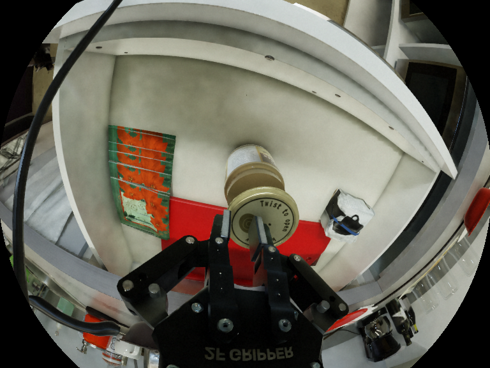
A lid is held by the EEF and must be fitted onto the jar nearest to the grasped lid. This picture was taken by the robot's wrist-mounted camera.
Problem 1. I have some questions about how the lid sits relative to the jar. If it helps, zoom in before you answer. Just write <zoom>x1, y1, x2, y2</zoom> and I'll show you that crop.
<zoom>200, 150, 310, 260</zoom>
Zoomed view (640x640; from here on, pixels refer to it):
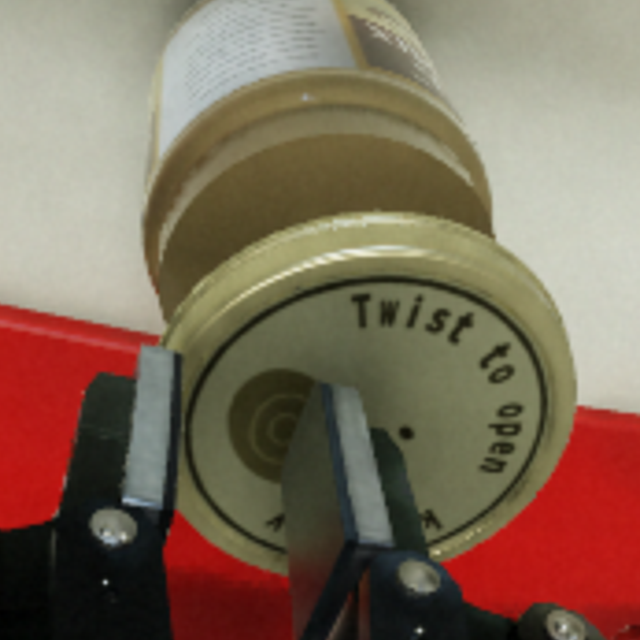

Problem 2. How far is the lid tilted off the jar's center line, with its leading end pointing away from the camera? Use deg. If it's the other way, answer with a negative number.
6

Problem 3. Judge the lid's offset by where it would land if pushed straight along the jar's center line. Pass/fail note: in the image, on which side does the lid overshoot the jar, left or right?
Right

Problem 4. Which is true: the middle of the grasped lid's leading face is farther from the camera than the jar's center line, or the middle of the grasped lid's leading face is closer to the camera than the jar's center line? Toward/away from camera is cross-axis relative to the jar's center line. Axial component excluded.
farther
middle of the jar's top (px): [331, 287]
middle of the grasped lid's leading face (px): [362, 404]
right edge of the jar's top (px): [499, 249]
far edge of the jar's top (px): [357, 409]
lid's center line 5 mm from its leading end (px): [366, 422]
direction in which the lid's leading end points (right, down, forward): [-0.05, -0.43, 0.90]
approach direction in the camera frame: [-0.07, -0.52, 0.85]
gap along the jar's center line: 30.1 mm
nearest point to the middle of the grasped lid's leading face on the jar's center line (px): [353, 393]
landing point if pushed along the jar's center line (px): [339, 297]
